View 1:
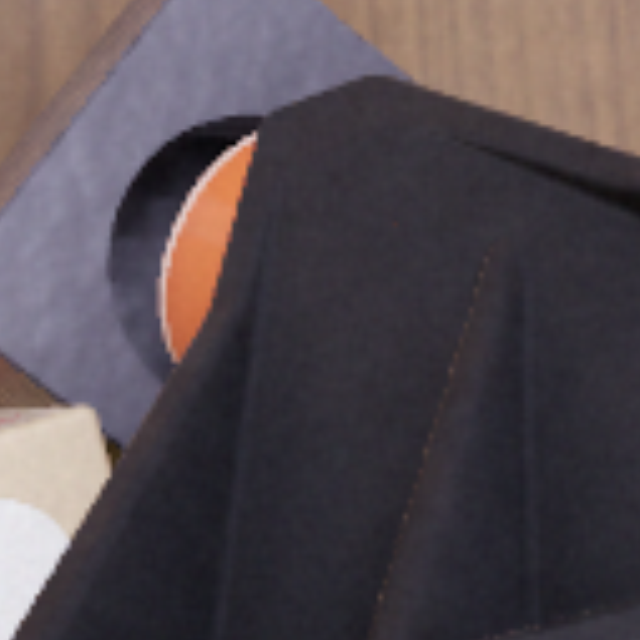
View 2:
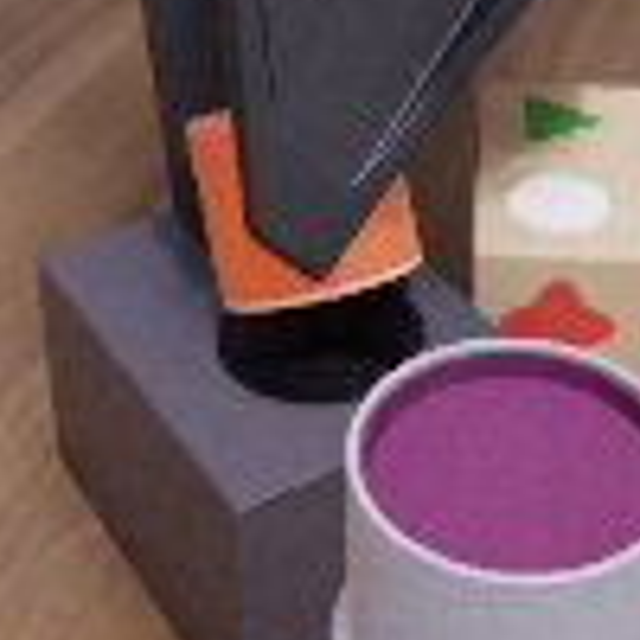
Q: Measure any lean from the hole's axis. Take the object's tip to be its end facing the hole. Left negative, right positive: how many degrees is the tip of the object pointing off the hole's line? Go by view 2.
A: 11°
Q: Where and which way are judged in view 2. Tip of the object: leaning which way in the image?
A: Right
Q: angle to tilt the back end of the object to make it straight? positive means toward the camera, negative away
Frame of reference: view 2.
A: +27°
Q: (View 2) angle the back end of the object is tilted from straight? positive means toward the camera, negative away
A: -27°
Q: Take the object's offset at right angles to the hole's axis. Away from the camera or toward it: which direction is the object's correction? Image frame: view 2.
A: Toward the camera.
